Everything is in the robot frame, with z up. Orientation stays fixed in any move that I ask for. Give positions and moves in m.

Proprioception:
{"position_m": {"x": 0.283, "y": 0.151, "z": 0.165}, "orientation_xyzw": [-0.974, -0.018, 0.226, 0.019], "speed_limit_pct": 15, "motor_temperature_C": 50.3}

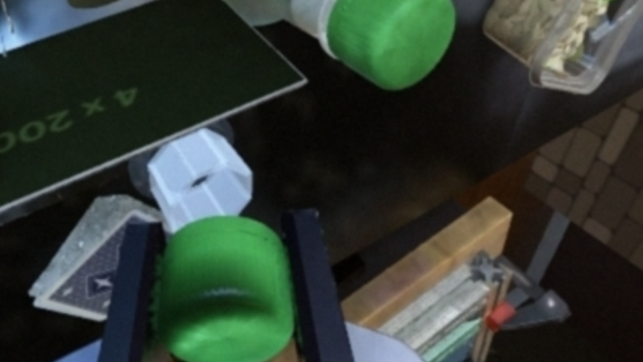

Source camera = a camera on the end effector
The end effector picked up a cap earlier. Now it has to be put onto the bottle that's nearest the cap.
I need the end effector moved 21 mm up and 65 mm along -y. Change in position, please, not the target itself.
{"x": 0.000, "y": -0.065, "z": 0.021}
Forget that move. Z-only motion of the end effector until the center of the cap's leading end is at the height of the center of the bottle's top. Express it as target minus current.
{"x": 0.000, "y": 0.000, "z": -0.006}
